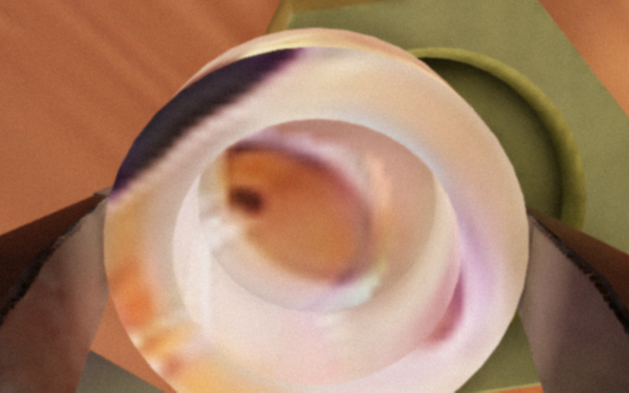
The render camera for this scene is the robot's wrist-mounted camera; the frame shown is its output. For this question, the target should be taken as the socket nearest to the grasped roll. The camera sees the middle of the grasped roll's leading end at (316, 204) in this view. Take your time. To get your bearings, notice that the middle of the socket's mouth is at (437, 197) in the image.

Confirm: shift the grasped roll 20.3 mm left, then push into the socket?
No. That move goes the wrong way. Tilt the grasped roll's tail end 17° up in the image, pivoting on its leading end. Move the grasped roll 20.3 mm right. Then slide it straight in.
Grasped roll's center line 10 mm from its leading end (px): (316, 231)
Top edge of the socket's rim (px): (437, 47)
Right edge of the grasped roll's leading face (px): (490, 204)
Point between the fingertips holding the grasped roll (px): (317, 201)
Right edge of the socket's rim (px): (586, 196)
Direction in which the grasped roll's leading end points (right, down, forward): [-0.01, -0.28, 0.96]
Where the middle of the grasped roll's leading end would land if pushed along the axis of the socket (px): (316, 197)
